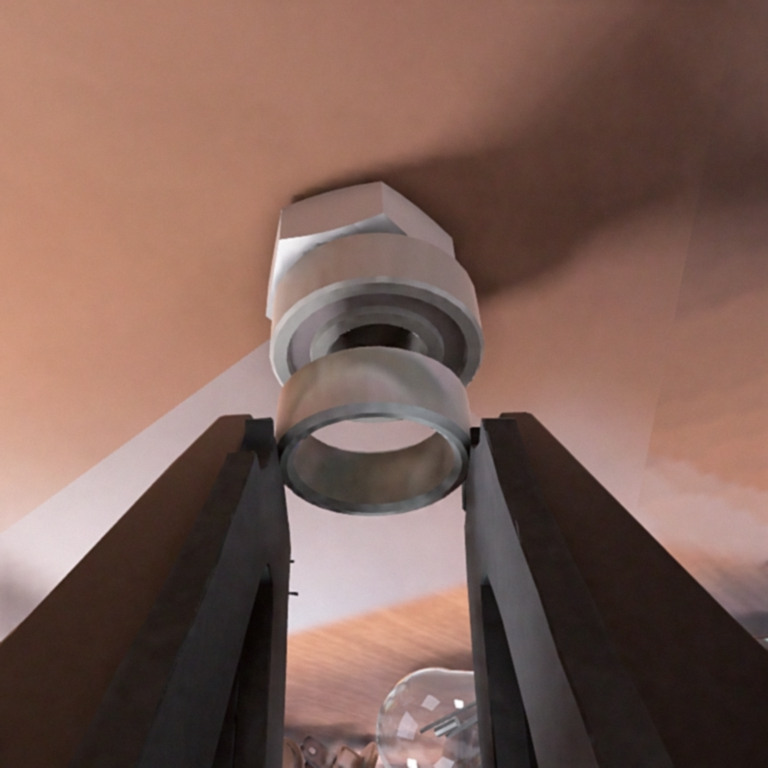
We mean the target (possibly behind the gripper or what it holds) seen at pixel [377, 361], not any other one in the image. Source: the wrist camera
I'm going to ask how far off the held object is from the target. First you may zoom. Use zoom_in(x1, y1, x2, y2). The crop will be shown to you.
zoom_in(180, 130, 620, 570)
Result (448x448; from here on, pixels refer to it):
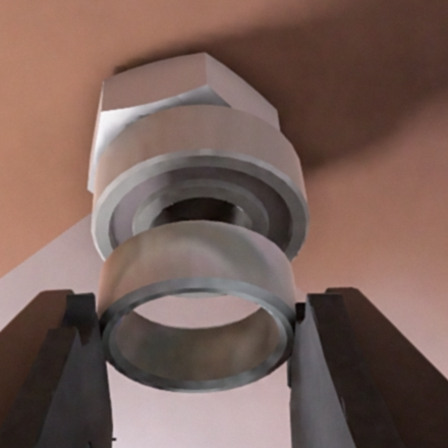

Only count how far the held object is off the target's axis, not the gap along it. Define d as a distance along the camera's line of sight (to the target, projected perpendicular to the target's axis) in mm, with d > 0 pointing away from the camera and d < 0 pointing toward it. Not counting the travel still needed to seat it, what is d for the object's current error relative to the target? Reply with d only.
-1

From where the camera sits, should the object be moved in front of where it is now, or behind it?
behind

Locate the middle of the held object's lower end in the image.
[196, 280]

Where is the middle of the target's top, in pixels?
[200, 235]

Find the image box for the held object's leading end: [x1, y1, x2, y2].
[99, 215, 292, 334]

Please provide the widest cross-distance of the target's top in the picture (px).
219 px

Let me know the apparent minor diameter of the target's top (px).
148 px

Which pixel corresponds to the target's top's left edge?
[90, 237]

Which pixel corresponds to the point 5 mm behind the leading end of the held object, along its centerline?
[197, 326]

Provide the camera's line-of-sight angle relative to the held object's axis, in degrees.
52°

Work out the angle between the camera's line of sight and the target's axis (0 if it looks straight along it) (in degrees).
48°

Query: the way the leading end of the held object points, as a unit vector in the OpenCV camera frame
[-0.03, -0.77, 0.63]

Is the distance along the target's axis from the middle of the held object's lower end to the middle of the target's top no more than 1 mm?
no

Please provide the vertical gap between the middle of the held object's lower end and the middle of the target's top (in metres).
0.007 m

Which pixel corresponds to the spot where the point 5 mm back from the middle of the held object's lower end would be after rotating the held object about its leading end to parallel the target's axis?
[197, 325]

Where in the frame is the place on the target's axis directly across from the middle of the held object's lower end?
[202, 290]

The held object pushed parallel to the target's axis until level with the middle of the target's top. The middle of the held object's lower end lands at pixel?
[195, 225]
